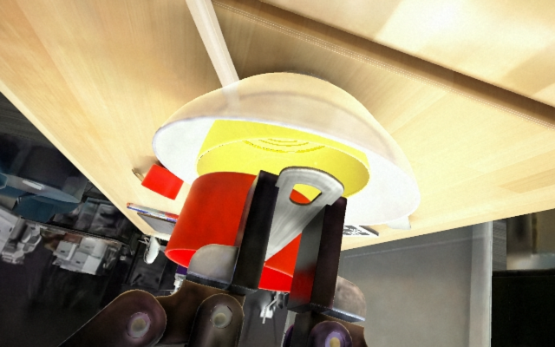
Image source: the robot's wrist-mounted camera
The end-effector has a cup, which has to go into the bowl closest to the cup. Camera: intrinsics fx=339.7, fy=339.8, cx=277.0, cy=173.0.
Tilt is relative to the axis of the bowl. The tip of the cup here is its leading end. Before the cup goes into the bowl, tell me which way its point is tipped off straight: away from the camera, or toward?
Away

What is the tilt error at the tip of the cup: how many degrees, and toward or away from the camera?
6° away from the camera

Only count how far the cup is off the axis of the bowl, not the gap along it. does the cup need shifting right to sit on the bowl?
yes

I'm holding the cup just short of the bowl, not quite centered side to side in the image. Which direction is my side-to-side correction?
Rightward.

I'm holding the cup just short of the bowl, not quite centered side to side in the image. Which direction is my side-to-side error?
Leftward.
